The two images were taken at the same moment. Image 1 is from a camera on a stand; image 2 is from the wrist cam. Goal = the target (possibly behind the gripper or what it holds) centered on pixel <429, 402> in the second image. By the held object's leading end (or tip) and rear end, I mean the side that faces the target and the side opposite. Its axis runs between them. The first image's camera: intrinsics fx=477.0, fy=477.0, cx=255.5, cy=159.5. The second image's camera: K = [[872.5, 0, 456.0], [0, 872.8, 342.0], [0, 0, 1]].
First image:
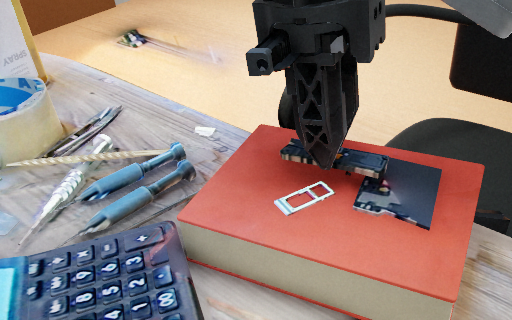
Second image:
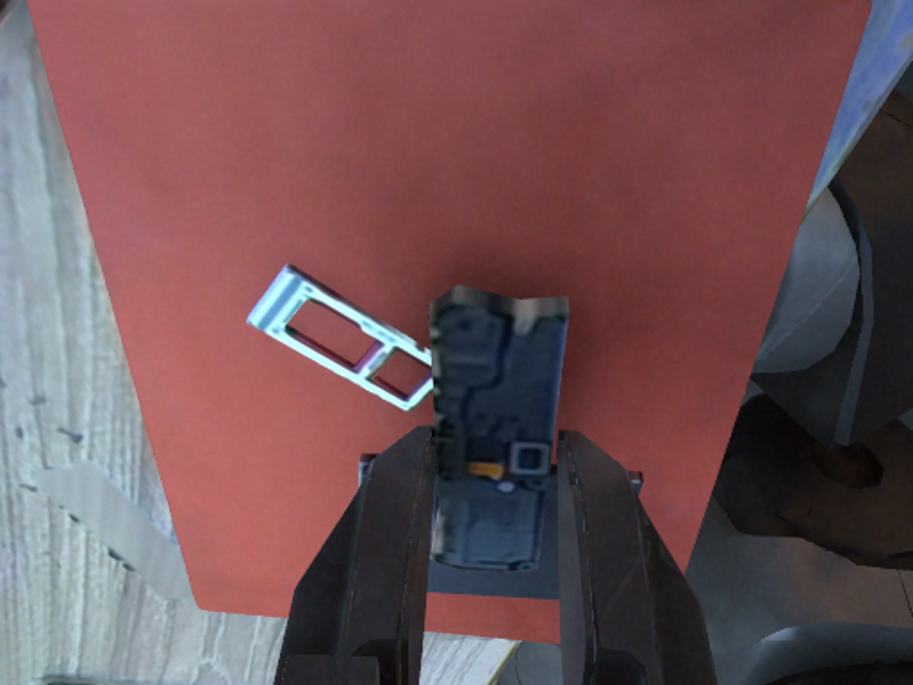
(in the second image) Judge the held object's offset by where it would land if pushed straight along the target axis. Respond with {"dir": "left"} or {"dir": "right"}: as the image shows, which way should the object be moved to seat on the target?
{"dir": "left"}
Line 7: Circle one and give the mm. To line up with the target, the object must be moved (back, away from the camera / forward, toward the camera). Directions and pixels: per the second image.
Back, away from the camera, 6 mm
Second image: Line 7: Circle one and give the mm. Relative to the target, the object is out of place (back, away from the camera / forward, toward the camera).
Forward, toward the camera, 6 mm
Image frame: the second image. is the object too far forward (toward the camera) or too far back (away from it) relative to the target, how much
too far forward, 6 mm
